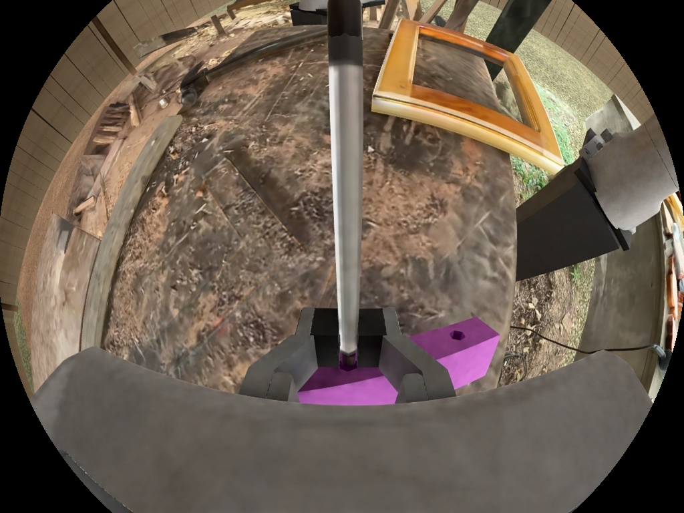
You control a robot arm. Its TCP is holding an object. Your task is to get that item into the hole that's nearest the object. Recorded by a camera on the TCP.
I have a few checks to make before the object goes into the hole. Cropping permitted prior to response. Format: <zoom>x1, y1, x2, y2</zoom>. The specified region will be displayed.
<zoom>300, 290, 400, 390</zoom>
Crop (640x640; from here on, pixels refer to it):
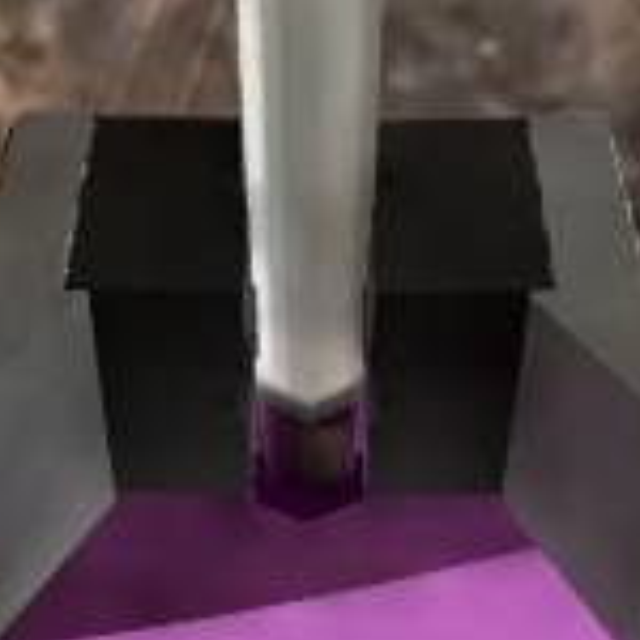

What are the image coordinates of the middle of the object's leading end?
(310, 461)

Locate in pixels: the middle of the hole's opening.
(307, 476)

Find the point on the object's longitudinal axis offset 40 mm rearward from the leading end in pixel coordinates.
(310, 117)

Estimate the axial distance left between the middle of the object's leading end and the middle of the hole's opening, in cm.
0.14 cm

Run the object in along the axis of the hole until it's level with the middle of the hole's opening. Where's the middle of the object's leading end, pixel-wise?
(311, 473)

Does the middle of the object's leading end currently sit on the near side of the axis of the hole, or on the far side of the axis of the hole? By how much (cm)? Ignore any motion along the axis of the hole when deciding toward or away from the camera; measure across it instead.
far side, 0.02 cm

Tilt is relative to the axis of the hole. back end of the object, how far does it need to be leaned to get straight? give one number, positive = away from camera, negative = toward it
+17°

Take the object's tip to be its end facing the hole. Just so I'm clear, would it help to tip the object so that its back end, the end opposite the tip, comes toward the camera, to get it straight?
No

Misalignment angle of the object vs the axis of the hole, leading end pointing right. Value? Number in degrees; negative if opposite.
-1

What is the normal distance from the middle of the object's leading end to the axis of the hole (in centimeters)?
0.04 cm
